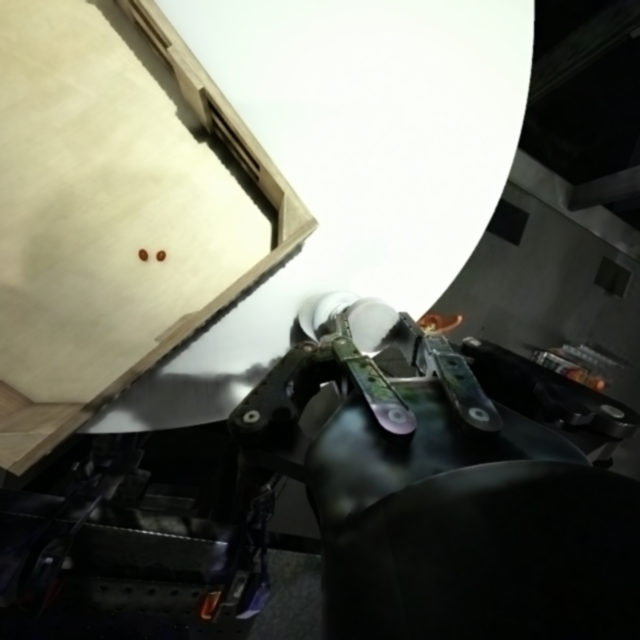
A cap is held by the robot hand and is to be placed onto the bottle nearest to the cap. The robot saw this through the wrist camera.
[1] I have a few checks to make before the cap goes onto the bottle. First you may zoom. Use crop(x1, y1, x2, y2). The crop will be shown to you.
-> crop(310, 270, 430, 390)
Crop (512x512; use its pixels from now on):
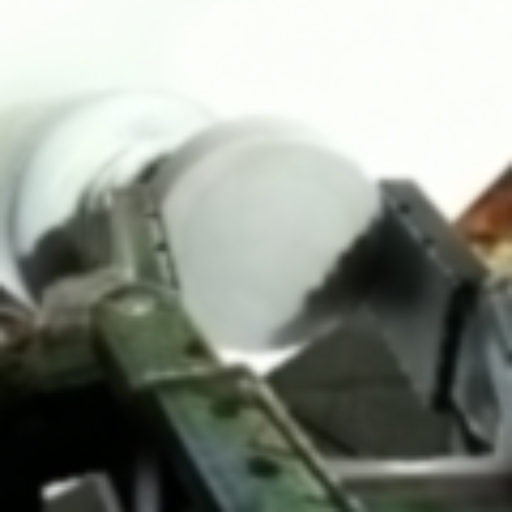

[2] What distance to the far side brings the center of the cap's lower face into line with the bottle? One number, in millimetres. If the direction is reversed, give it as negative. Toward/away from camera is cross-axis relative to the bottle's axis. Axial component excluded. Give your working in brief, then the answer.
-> Leading end at x=254, y=223, bottle at x=195, y=240
Gap along the axis ≈ 10.5 mm
Pushed straight on, it lands at x=226, y=216
Its miss has a component of 23.5 px to the far side
Scale that way ≈ 4.95 px/mm
Offset = 23.5 / 4.95 = 4.7 mm
Answer: -4.7

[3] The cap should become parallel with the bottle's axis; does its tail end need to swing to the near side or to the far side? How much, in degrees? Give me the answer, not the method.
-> 10 degrees to the far side

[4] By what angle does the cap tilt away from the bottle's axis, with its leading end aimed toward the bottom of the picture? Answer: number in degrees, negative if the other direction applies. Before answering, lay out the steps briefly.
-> Leading end at x=254, y=223
10 mm back along its center line: x=266, y=249
If it were straight, that would be at x=283, y=230
The difference has a component of 22.2 px toward the bottom of the picture
At about 6.11 px/mm, that's 22.2 / 6.11 = 3.6 mm
Its tail end leans asin(3.6 / 10) = 21° that way, so its leading end points toward the top of the picture
Answer: -21
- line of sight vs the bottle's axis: 26 degrees
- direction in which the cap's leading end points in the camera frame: [-0.01, -0.41, 0.91]
